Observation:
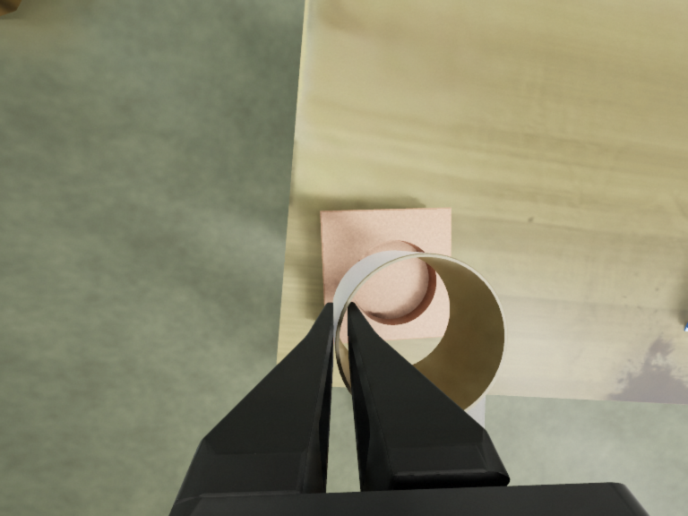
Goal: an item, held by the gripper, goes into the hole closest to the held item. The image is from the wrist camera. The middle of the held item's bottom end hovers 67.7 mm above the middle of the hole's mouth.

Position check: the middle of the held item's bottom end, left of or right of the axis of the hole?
left
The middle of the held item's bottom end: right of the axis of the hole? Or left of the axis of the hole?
left
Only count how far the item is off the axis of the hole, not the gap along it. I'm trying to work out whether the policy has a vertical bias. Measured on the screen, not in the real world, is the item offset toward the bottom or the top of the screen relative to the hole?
Bottom
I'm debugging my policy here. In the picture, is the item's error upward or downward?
Downward
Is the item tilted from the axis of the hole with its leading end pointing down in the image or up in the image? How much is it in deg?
1.8° down
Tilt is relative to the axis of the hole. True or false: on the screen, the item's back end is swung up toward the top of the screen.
True
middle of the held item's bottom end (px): (393, 311)
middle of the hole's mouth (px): (394, 283)
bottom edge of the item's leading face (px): (392, 371)
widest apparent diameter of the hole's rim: 86 px
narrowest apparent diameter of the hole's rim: 83 px
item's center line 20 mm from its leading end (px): (403, 321)
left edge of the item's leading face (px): (331, 313)
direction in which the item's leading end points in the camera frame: [-0.08, -0.06, 1.00]
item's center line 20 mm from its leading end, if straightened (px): (403, 322)
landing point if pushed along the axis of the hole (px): (372, 289)
